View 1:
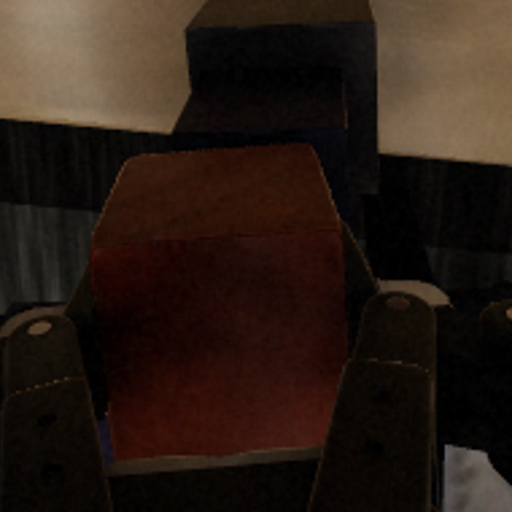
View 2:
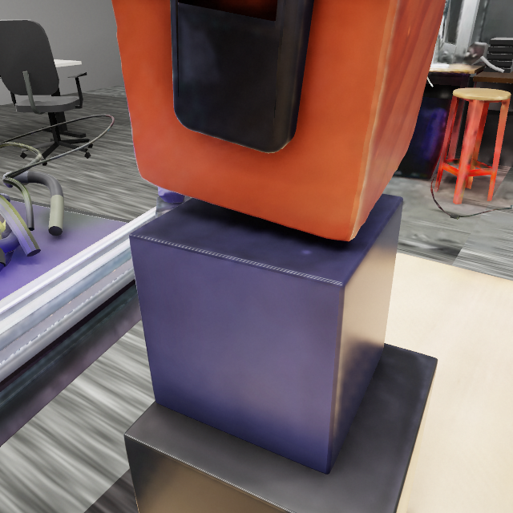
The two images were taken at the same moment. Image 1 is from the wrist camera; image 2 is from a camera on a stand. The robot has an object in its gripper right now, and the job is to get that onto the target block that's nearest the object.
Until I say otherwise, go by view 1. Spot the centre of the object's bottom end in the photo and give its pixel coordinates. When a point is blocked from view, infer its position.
(226, 235)
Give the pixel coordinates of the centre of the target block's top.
(262, 210)
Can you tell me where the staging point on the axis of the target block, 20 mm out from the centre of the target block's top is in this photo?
(255, 253)
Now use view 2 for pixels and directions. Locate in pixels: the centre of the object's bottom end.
(284, 164)
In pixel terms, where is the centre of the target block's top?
(277, 212)
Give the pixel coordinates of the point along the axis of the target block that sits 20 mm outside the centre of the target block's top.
(277, 127)
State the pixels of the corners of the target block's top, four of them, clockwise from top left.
(127, 232), (239, 171), (405, 195), (342, 284)
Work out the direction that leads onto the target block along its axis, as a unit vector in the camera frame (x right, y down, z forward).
[0.02, 0.89, 0.46]
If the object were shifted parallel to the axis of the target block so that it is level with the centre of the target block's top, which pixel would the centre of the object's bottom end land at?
(283, 198)
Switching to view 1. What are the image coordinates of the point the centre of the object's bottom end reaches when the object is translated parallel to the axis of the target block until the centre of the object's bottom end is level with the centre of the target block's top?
(231, 216)
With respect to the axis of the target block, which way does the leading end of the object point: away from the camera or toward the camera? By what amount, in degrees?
9° away
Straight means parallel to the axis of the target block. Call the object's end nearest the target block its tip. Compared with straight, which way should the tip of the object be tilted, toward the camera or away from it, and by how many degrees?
Toward the camera, 9°
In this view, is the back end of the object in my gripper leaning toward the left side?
No
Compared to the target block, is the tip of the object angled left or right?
Left.
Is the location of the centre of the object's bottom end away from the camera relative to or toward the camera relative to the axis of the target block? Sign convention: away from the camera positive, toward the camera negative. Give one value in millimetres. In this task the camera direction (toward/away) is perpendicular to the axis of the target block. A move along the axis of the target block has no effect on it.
4.5
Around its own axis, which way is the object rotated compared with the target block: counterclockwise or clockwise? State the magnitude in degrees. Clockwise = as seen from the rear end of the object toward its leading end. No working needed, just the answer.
1° counterclockwise
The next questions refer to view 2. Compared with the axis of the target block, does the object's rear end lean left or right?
Right
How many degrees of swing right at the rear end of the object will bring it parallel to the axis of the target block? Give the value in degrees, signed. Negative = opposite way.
-3
